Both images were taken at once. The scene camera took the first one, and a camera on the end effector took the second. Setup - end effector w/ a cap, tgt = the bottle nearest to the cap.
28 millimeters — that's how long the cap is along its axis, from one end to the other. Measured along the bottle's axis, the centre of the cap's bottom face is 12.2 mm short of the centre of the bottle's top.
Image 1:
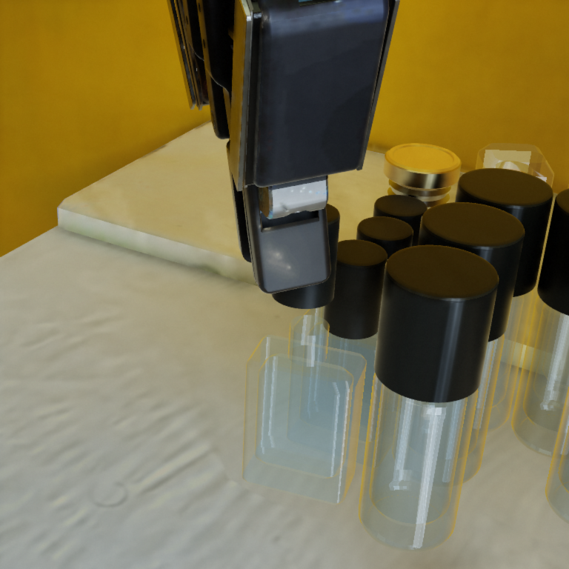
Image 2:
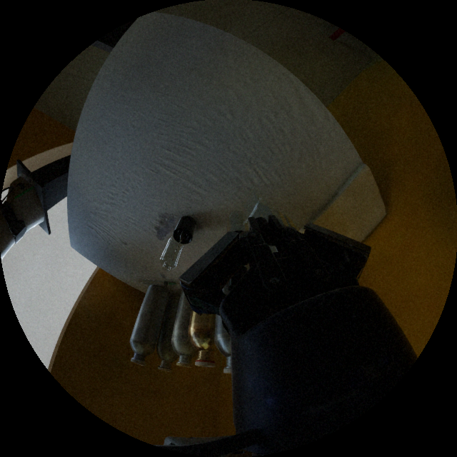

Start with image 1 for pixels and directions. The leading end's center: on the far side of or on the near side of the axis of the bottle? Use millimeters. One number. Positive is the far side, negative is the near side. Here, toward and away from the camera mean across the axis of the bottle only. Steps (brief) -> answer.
Image 1: leading end at (302, 294), bottle at (309, 325)
Image 2: leading end at (259, 224), bottle at (258, 221)
Let g be the gap along the axis, d the offset away from image 1's camera, and s the offset to the right in image 1
s ≈ -2.8 mm
In image 1 it looks 9.3 mm out along the axis: 0.85 g + 0.52 d = 9.3
In image 2 it looks -0.2 mm across the axis (right is positive): 0.85 d - 0.52 s = -0.2
Solving: g = 12.1 mm, d = -1.9 mm
Final answer: -1.9

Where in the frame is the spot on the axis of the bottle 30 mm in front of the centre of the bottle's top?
(315, 239)

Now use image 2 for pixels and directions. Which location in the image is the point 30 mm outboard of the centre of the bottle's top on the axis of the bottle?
(263, 235)

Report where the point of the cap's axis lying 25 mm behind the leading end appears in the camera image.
(264, 237)

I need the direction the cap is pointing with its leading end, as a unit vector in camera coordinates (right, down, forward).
[-0.03, -0.56, 0.83]

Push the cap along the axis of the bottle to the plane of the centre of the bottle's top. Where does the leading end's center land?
(258, 218)

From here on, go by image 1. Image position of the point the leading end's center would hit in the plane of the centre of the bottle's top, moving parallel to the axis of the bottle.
(300, 327)

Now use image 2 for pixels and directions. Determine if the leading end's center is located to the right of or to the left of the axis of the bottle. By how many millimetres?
left, 0.3 mm

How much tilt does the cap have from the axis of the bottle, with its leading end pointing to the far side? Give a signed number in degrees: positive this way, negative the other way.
-1
